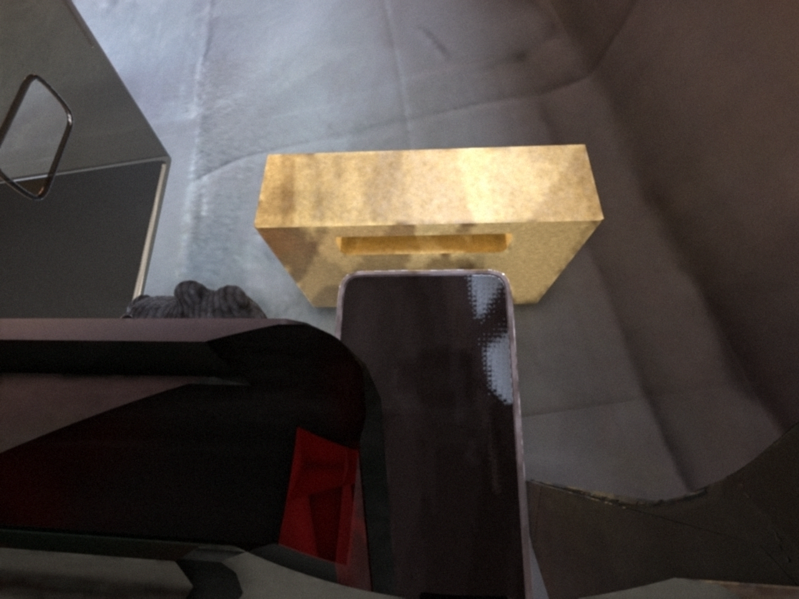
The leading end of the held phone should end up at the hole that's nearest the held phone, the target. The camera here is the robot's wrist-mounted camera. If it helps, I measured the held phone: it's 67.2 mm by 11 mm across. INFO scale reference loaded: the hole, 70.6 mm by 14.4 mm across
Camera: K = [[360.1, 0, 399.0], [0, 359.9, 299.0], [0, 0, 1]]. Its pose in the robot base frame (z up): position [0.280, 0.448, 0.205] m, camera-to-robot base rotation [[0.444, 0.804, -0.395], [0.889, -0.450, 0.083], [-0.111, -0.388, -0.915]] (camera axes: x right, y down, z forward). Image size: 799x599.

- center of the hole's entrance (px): (422, 244)
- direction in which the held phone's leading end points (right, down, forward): [0.03, -0.95, 0.31]
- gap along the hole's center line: 12.3 mm

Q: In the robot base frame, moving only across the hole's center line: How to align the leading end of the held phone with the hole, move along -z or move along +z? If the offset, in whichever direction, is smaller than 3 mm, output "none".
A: none
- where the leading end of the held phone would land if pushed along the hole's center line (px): (422, 247)

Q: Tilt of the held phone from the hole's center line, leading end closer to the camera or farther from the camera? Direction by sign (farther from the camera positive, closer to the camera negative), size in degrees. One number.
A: -5

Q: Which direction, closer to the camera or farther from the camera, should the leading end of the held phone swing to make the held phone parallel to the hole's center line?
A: farther
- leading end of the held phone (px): (423, 273)
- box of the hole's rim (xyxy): [334, 233, 513, 255]

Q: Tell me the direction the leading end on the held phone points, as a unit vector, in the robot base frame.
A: [-0.87, 0.48, 0.08]
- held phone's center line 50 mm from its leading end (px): (422, 401)

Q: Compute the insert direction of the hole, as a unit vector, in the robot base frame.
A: [-0.89, 0.46, 0.00]

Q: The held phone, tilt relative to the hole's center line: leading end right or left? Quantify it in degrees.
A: right, 1°
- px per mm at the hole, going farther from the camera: 1.3
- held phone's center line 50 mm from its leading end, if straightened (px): (425, 400)
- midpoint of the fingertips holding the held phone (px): (421, 470)

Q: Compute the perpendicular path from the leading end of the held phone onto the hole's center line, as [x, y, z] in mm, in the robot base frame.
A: [0.0, 0.0, 2.0]

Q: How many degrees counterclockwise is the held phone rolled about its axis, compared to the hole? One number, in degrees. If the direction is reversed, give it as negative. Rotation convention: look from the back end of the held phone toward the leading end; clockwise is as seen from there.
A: 3

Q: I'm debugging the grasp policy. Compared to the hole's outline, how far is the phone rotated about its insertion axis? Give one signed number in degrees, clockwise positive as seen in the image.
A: -3°
